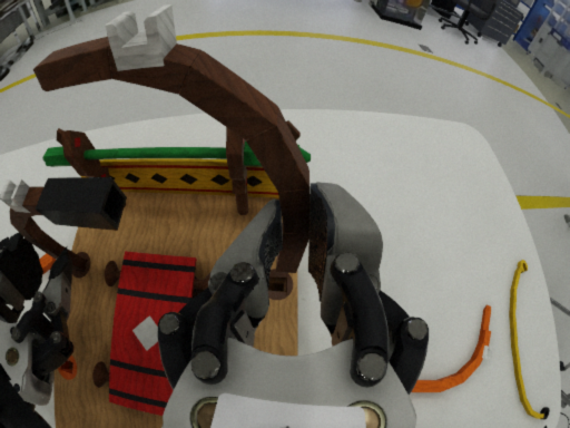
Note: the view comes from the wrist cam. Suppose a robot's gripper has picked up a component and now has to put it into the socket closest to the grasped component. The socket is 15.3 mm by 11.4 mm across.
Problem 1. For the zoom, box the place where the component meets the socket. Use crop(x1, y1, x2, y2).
crop(220, 210, 340, 330)
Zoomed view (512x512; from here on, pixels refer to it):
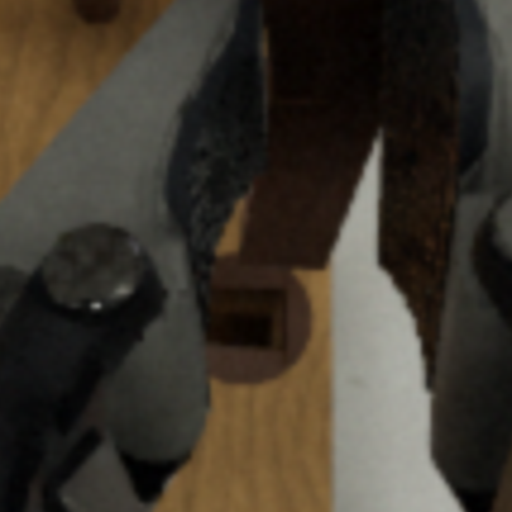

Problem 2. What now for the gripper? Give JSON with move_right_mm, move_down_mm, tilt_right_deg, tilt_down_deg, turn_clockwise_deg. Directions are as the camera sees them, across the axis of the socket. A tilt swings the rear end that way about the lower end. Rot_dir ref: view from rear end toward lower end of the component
{"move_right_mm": -4.7, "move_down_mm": 6.5, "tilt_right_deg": 0, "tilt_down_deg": 5, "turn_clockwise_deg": -1}

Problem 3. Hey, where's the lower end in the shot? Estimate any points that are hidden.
[281, 245]

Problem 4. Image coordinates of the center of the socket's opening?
[243, 317]

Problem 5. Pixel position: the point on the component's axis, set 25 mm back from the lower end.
[296, 191]

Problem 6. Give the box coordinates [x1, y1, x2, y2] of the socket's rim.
[202, 287, 283, 347]

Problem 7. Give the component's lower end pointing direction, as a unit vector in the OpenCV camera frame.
[-0.09, 0.52, 0.85]

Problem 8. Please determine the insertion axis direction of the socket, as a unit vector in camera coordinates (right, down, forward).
[-0.09, 0.45, 0.89]

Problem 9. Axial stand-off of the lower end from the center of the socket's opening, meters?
Can't tell exactly when looking along the axis: roughly 0.028 to 0.052 m. A look from the side would settle it.

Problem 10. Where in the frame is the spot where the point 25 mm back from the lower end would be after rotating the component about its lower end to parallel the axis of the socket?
[296, 203]

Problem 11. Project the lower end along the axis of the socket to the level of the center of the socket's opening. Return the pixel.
[267, 287]
